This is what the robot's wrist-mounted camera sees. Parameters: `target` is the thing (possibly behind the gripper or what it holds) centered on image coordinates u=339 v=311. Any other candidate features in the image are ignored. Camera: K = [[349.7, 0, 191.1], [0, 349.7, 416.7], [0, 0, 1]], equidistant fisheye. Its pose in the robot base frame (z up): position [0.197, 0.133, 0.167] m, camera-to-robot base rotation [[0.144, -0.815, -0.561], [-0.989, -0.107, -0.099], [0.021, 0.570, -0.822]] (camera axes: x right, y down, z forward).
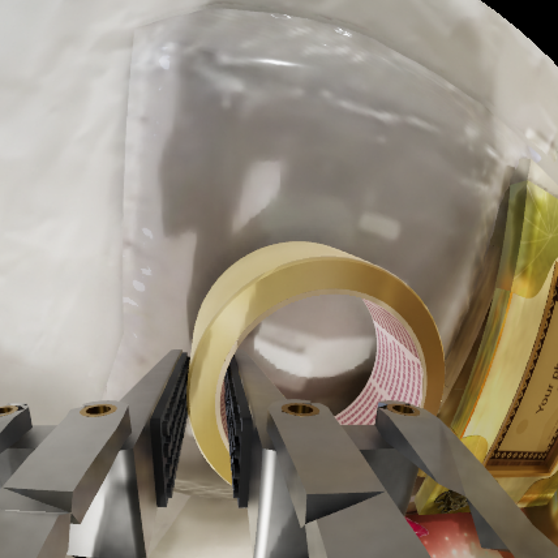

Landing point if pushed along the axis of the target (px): (296, 346)
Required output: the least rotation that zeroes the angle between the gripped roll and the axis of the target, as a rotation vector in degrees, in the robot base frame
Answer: [4, -2, 0]
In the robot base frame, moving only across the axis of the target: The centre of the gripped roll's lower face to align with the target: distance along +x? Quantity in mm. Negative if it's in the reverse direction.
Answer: +21.5
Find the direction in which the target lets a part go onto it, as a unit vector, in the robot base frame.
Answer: [0.00, 0.00, -1.00]
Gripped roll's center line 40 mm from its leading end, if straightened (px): (333, 402)
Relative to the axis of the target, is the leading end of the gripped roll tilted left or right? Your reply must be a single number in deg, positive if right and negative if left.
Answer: +3
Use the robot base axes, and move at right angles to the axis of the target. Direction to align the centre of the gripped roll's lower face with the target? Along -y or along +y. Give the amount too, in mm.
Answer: -y, 15.9 mm
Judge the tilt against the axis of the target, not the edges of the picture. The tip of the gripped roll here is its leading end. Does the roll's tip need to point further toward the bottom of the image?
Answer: No
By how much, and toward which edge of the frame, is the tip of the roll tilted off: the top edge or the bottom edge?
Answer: 3° toward the bottom edge
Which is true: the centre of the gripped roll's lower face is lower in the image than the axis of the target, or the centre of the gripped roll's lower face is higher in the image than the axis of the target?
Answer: Lower
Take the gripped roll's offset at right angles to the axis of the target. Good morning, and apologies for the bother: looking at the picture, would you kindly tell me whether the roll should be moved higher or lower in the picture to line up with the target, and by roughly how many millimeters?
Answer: Higher, by 19.0 mm
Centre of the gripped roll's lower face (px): (301, 354)
